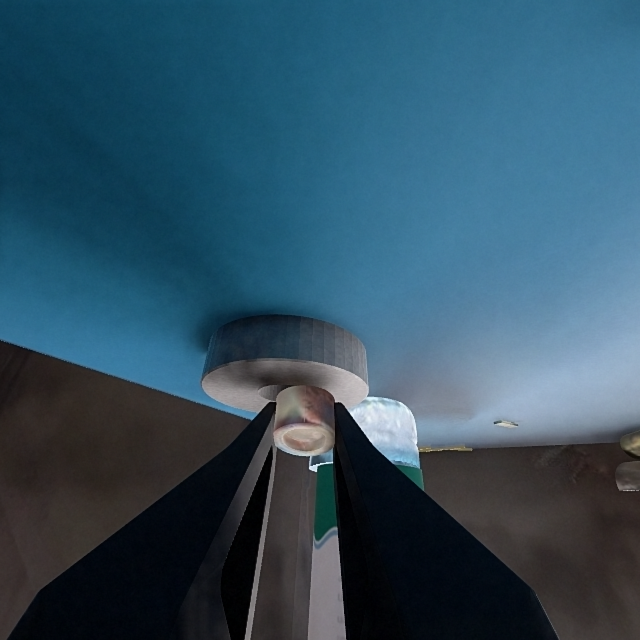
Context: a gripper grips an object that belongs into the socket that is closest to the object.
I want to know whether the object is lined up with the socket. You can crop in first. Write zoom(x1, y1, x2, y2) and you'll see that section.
zoom(180, 320, 370, 510)
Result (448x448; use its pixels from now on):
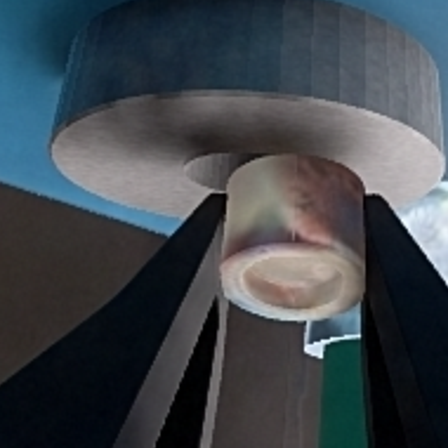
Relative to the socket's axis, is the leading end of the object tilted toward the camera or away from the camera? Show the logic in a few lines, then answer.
If it were straight, the object would be seen about 73° from end-on
It's seen about 59° from end-on
Its rear end leans 73 - 59 = 14° toward the camera, so its leading end points away from the camera
Answer: Away
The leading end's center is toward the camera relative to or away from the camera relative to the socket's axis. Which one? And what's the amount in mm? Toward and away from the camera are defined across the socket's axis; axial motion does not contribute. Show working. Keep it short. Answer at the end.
Leading end at (296, 193), socket at (250, 175)
Gap along the axis ≈ 5.6 mm
Pushed straight in, it lands at (297, 159)
Its miss has a component of 18.6 px toward the camera
Scale that way ≈ 1.98 px/mm
Offset = 18.6 / 1.98 = 9.4 mm
Answer: Toward, 9.4 mm
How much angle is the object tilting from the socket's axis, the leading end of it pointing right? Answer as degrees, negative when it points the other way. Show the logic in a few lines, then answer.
Leading end at (296, 193)
10 mm back along its center line: (293, 252)
If it were straight, that would be at (293, 258)
The difference has a component of 0.8 px left
At about 6.69 px/mm, that's 0.8 / 6.69 = 0.1 mm
Its rear end leans asin(0.1 / 10) = 1° that way, so its leading end points right
Answer: 1
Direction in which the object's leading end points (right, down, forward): [0.01, -0.69, 0.73]
